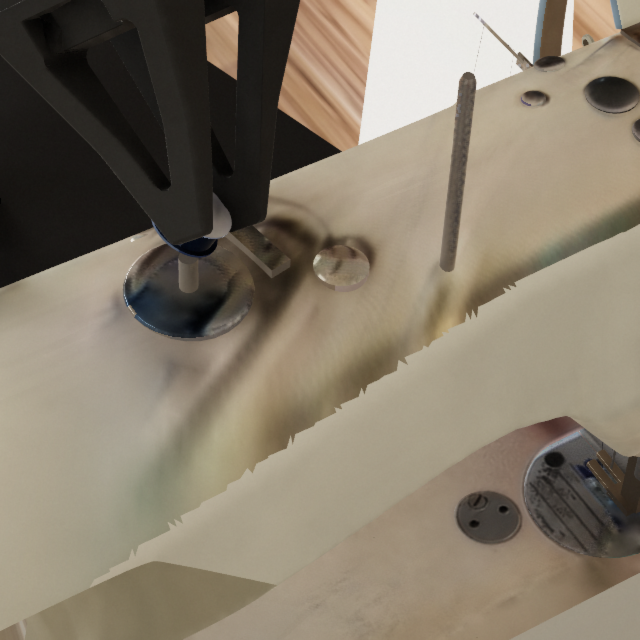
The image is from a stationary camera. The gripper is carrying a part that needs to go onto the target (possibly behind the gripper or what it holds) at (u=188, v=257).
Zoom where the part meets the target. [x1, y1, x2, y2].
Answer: [130, 160, 240, 270]
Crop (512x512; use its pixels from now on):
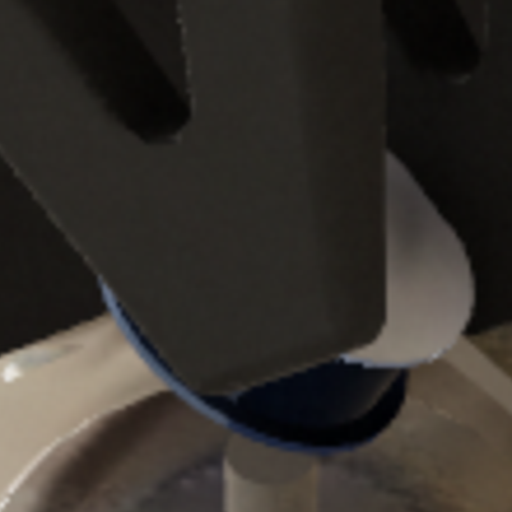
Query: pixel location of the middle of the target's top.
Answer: (271, 451)
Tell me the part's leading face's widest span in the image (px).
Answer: 349 px
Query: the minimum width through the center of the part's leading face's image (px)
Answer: 205 px
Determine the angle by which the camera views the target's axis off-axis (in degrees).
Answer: 43.4°
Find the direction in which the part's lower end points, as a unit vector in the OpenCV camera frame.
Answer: [-0.53, 0.62, 0.59]
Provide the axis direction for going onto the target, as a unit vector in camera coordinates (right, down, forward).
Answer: [-0.03, 0.67, 0.75]
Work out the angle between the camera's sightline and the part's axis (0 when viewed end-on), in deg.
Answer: 53.7°
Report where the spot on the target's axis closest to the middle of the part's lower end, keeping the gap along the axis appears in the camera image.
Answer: (270, 345)
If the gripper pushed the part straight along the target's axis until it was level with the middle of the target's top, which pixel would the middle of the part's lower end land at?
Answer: (252, 425)
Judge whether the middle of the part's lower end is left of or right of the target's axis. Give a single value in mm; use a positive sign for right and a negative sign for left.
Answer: -1
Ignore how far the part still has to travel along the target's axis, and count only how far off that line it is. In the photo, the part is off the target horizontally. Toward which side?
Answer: The left side
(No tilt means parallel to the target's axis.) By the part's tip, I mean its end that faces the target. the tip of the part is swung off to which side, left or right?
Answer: left
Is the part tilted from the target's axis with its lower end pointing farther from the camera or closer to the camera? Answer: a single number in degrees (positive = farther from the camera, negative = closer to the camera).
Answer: -2.9
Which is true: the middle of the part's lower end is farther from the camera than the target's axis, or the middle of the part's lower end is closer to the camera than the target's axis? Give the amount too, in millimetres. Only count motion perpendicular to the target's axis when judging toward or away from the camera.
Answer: Farther, 2 mm
